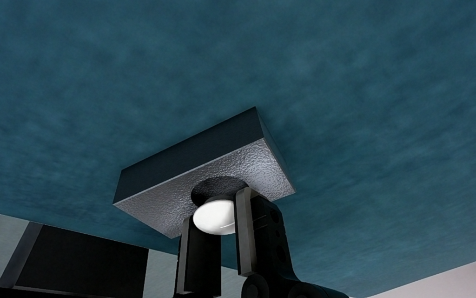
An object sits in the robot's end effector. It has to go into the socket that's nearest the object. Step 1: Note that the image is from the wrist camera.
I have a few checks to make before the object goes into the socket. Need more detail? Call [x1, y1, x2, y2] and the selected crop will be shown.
[150, 130, 270, 250]
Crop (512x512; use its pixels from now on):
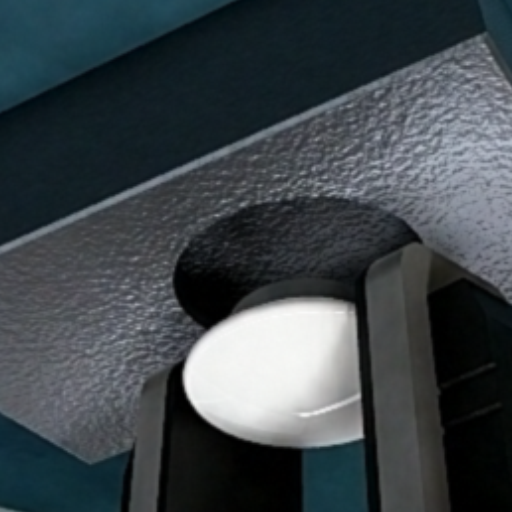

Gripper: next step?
Swing the object's tail end 3.4° right and 3.5° away from the camera, pivoting on its leading end. Shift the object 2.6 mm away from the camera. Then push it straight in.
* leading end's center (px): (306, 327)
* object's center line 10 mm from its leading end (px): (307, 400)
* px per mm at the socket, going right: 7.7
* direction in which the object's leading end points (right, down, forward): [-0.06, -0.66, 0.75]
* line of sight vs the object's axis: 54.1°
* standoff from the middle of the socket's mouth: 9.1 mm
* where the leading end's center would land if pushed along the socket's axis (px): (301, 266)
